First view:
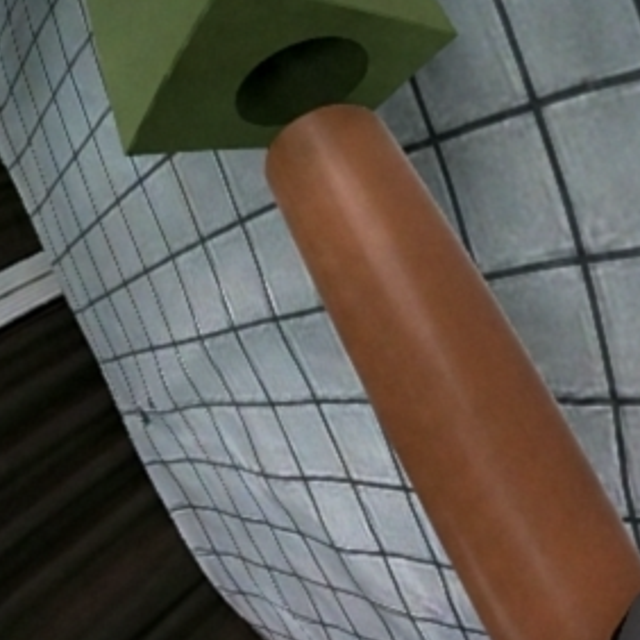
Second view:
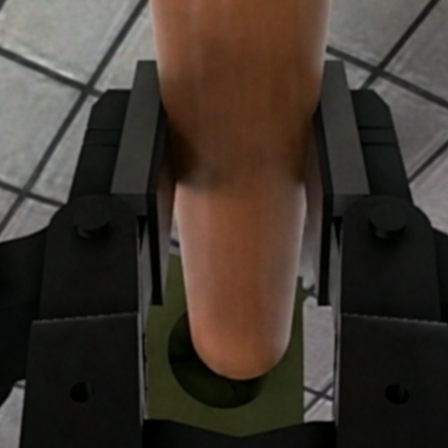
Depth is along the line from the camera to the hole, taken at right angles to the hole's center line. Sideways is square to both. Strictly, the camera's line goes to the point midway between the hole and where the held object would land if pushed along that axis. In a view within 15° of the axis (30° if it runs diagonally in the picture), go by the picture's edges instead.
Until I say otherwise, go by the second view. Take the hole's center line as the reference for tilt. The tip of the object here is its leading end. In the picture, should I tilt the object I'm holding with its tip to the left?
Yes

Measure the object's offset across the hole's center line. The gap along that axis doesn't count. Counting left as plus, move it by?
1.6 mm

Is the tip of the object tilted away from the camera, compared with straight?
Yes
